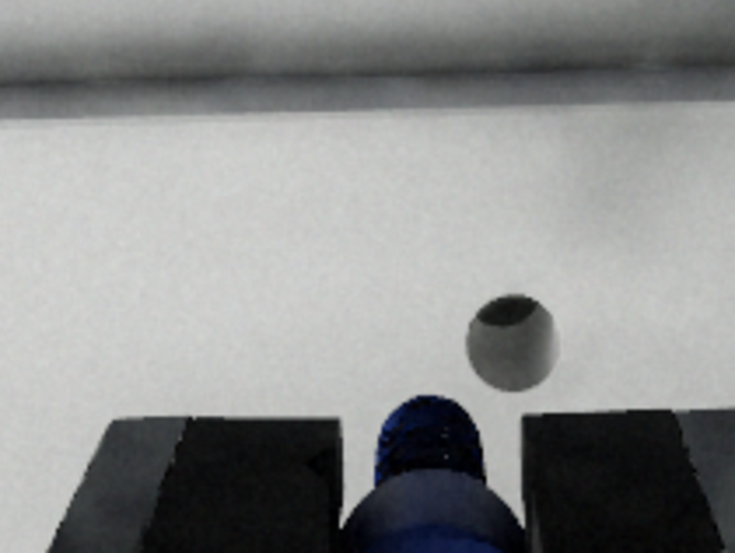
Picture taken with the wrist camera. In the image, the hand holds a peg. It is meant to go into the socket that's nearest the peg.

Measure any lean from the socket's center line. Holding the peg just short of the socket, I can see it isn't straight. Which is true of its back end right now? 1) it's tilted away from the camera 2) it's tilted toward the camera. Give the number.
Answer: 2
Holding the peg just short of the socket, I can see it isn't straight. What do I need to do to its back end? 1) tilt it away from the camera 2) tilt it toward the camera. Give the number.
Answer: 1
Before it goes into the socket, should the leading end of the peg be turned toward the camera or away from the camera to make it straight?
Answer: toward
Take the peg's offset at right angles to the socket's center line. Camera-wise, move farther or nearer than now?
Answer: Farther
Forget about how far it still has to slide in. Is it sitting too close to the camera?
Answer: Yes
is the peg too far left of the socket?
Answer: yes
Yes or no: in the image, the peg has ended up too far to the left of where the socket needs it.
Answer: Yes
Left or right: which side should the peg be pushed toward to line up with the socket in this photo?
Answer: right
